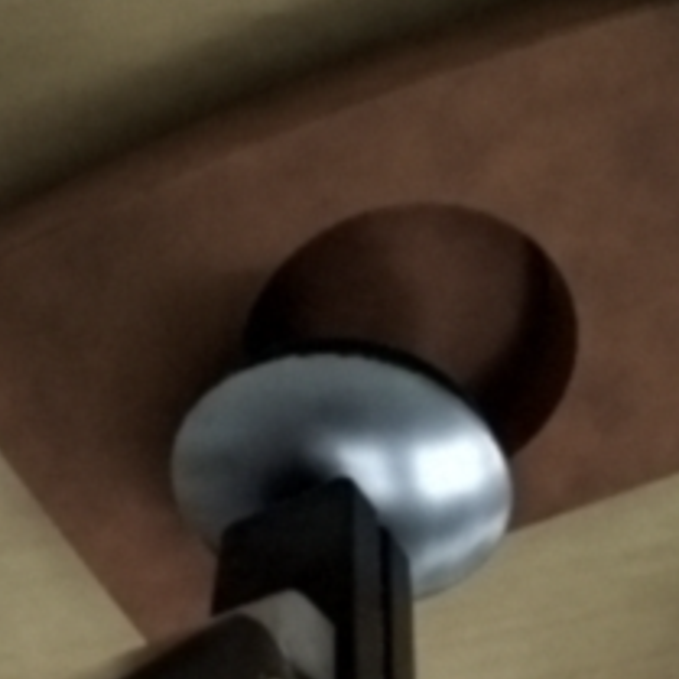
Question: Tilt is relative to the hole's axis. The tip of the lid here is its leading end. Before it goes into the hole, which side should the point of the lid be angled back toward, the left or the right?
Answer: It should be angled back toward the left.
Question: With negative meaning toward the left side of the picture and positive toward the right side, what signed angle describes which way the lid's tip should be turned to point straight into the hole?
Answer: -14°
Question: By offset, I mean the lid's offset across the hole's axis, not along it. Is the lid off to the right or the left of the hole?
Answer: It's off to the left.
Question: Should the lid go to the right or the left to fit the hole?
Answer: It should go to the right.
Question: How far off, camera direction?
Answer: 10.3 mm too far from the camera.
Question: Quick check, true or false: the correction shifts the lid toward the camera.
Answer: True
